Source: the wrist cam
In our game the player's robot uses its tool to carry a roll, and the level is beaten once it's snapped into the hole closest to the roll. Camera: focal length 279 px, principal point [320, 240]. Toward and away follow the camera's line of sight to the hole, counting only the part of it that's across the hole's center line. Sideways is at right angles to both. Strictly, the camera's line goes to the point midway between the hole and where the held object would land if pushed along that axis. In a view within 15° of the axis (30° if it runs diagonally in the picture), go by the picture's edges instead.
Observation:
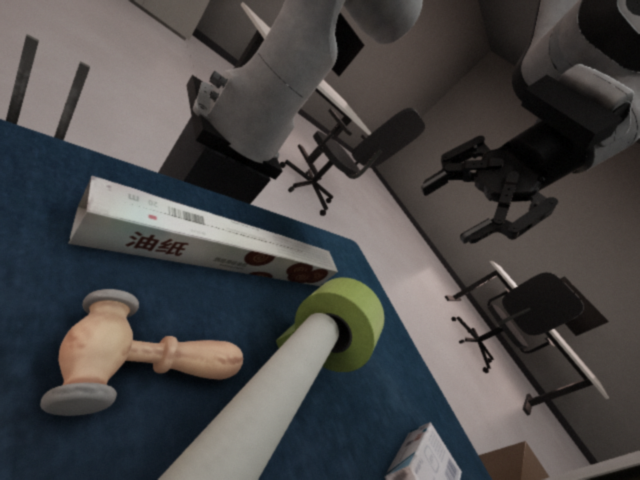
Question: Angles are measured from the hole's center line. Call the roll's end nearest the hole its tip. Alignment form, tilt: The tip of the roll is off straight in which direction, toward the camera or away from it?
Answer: The tip is off straight by 5° away from the camera.
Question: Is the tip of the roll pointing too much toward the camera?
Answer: No
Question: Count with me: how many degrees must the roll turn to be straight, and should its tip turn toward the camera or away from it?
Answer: 5 degrees, toward the camera.
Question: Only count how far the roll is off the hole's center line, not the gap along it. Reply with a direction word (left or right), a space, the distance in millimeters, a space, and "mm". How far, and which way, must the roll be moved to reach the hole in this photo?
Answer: right 9.6 mm
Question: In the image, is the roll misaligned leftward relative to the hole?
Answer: Yes
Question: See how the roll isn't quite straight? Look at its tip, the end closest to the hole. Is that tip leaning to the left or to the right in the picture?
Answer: Left
